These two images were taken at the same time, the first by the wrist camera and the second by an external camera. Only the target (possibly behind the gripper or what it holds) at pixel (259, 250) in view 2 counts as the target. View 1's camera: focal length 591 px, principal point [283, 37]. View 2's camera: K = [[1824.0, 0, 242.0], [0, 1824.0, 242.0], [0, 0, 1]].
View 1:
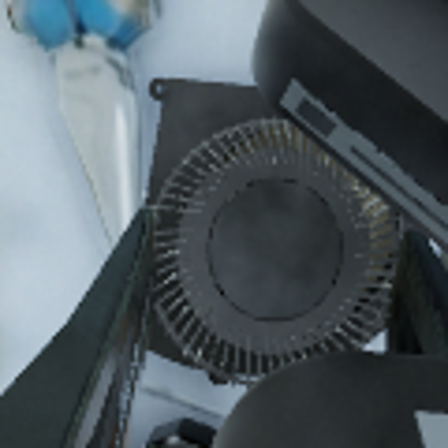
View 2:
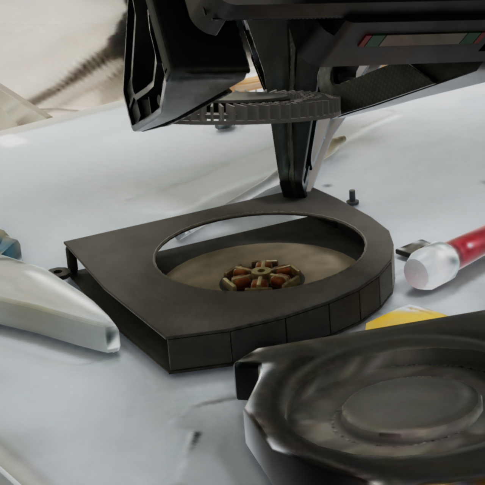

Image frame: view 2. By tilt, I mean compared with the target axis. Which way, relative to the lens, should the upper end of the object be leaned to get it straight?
Toward the lens
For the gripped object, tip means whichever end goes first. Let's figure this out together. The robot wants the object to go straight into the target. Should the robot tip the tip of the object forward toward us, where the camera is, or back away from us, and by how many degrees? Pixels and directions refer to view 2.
Back away from us, 13 degrees.
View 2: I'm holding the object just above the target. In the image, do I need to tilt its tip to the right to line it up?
Yes
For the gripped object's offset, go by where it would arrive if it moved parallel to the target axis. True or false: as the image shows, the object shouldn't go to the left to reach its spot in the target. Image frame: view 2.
True
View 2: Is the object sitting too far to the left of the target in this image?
Yes
